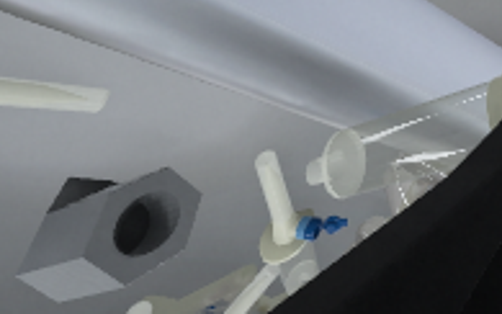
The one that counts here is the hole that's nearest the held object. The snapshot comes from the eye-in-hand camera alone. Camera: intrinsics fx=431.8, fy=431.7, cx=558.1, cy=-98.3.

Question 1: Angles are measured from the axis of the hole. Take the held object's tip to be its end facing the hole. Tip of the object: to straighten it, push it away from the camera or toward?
Away
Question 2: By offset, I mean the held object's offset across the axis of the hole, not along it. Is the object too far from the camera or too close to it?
Too close to the camera, by 6 mm.
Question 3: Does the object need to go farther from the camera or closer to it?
Farther from the camera, by 6 mm.
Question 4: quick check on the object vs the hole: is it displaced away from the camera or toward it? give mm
toward the camera, 6 mm
